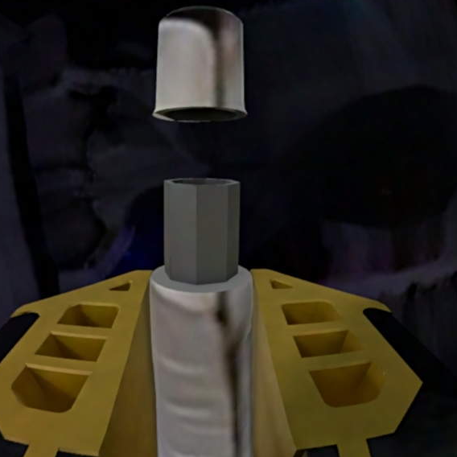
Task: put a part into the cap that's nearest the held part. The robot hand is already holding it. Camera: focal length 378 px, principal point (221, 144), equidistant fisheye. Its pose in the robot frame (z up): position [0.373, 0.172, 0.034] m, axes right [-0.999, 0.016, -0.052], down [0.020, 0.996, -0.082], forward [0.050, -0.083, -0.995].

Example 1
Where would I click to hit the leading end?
(201, 181)
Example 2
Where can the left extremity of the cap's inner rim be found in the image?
(162, 115)
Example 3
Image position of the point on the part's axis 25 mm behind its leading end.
(201, 285)
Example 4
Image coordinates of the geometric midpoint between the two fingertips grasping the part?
(202, 281)
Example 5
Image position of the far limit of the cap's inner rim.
(200, 120)
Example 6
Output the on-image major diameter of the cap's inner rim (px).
74
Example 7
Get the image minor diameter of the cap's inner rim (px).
12
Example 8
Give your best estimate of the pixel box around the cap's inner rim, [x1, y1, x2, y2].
[162, 108, 237, 120]
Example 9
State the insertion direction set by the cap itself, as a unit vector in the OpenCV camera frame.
[-0.01, -1.00, 0.09]
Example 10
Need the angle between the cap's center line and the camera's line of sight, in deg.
81
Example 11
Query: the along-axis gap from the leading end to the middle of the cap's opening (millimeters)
16.3
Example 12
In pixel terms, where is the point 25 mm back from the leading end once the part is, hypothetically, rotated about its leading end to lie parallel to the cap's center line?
(202, 287)
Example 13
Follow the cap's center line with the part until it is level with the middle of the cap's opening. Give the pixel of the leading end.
(201, 110)
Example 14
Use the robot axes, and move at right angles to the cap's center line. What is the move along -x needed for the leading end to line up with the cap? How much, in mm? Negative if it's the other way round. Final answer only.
-1.1
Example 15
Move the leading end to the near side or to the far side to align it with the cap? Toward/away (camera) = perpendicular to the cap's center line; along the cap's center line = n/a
far side
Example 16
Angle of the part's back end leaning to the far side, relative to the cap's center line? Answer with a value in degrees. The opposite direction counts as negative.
4
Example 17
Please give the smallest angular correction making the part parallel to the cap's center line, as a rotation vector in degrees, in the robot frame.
[4, 0, 1]
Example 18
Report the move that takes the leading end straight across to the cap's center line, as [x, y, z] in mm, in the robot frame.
[1.1, 0.0, -7.0]
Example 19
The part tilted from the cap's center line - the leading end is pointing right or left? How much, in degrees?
0°
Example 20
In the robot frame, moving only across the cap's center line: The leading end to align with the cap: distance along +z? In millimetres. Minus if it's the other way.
-7.0
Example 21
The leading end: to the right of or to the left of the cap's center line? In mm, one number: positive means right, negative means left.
0.3
